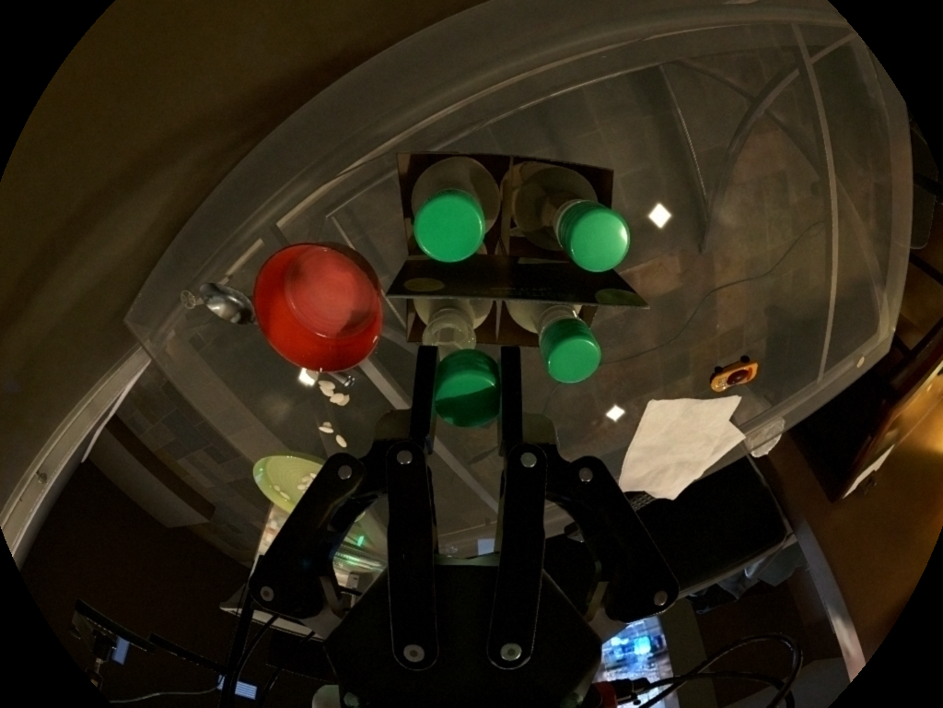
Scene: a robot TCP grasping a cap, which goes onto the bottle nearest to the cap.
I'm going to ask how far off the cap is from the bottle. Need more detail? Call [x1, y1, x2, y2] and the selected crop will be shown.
[380, 310, 530, 460]
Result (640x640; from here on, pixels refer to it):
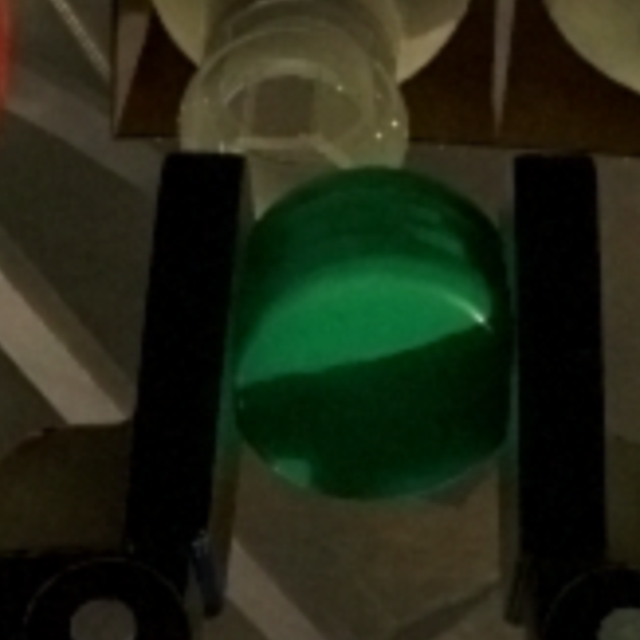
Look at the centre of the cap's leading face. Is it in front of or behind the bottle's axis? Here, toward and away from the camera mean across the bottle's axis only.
In front
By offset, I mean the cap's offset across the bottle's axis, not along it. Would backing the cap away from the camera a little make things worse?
No
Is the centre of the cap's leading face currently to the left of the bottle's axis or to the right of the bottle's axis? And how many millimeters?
Right, 9 mm
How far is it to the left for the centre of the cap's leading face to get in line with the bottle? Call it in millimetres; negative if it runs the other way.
9
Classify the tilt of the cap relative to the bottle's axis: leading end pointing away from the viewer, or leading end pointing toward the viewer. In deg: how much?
Away, 5°
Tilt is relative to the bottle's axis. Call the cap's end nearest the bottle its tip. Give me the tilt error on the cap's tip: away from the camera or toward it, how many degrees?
Away from the camera, 5°
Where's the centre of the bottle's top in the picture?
(285,215)
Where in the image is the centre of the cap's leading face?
(374,283)
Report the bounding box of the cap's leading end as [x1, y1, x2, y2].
[236, 161, 511, 394]
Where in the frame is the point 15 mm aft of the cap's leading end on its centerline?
(374,377)
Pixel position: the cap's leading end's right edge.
(511,289)
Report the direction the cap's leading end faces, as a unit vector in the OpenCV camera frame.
[-0.01, -0.47, 0.88]
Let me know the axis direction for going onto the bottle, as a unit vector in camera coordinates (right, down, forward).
[-0.01, -0.55, 0.84]
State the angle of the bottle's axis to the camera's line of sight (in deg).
34°
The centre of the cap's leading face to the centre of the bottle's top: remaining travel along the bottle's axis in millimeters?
14 mm
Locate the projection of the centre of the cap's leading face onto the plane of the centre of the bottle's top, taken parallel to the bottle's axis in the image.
(374,202)
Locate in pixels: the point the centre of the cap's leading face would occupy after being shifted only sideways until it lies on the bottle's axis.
(278,298)
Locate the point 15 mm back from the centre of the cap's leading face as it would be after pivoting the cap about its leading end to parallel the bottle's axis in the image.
(374,389)
